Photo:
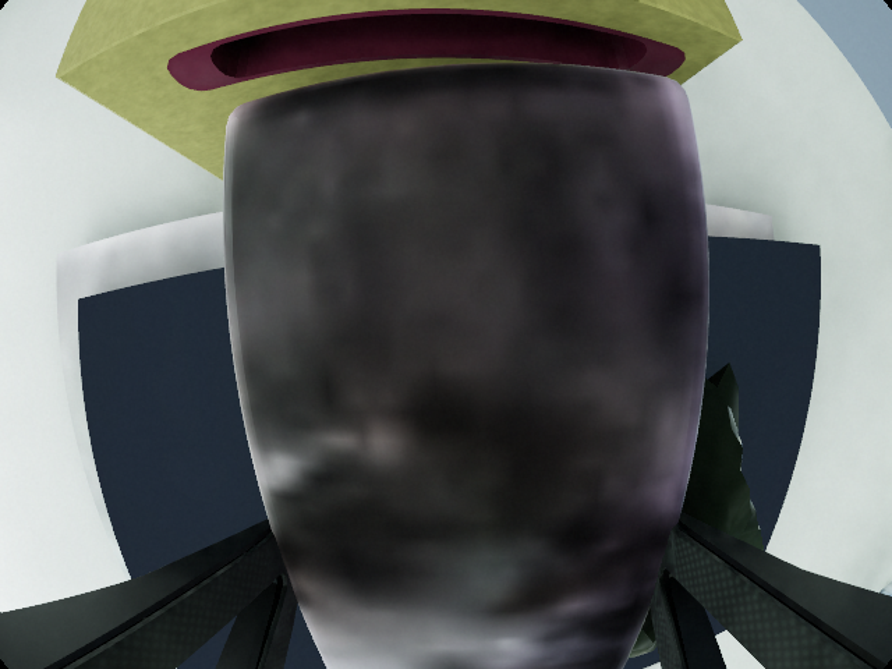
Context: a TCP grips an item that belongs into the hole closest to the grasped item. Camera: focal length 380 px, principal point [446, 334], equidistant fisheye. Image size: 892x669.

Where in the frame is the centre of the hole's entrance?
[435, 35]
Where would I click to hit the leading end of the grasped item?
[451, 70]
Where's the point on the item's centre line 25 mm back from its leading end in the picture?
[460, 224]
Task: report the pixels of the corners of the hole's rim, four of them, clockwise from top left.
[202, 50], [655, 45], [626, 73], [228, 81]
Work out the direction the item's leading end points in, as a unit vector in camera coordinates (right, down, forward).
[-0.05, -0.99, -0.15]
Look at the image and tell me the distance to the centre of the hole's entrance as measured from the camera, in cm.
7.0 cm
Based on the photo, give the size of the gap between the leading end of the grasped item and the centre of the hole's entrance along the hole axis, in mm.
9
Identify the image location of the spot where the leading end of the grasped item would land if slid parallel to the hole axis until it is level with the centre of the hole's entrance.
[447, 27]
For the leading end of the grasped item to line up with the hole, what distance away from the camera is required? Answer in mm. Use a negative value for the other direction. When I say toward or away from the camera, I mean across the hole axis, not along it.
2
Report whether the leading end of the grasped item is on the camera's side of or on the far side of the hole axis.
camera's side
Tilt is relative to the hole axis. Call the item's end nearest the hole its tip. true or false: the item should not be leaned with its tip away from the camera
false
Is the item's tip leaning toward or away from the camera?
It's leaning toward the camera.
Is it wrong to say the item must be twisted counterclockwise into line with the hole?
Yes
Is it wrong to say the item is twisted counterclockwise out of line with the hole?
No
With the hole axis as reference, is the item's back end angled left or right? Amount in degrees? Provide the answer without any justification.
1 degree left
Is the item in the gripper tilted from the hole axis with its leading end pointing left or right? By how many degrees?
1 degree right
